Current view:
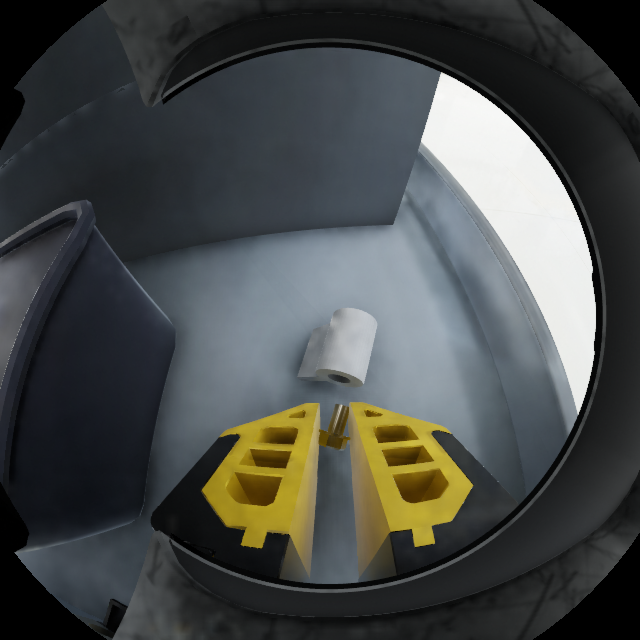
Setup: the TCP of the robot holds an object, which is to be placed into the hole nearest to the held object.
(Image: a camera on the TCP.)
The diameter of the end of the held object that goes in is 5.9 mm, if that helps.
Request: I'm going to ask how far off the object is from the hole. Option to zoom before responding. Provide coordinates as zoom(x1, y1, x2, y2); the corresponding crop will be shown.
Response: zoom(300, 360, 420, 480)
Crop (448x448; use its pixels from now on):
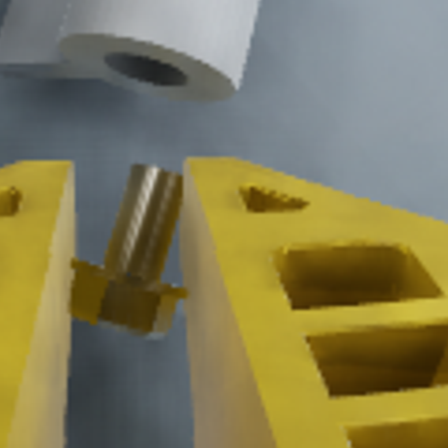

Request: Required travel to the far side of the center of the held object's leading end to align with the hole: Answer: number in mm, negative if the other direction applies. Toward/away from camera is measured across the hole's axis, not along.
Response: 1.9

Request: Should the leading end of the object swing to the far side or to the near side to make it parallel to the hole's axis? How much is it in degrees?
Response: far side, 5.2°

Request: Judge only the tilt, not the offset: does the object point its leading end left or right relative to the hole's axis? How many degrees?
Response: right, 0.1°

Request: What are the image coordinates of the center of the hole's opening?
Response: [146, 70]

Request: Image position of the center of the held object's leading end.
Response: [160, 171]

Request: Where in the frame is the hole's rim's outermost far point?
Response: [143, 81]

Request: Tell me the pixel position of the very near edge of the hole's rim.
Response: [148, 57]

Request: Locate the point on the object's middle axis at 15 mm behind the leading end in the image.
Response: [119, 311]

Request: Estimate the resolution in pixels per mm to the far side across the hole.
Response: 2.6

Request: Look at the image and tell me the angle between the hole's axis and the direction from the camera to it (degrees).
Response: 73.9°

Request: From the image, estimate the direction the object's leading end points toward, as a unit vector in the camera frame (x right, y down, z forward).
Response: [0.28, -0.88, 0.37]

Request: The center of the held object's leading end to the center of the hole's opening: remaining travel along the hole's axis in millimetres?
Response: 10.6 mm

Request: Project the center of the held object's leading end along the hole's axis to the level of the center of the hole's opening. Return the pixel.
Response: [186, 75]

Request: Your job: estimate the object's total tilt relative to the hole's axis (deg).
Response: 5.2°
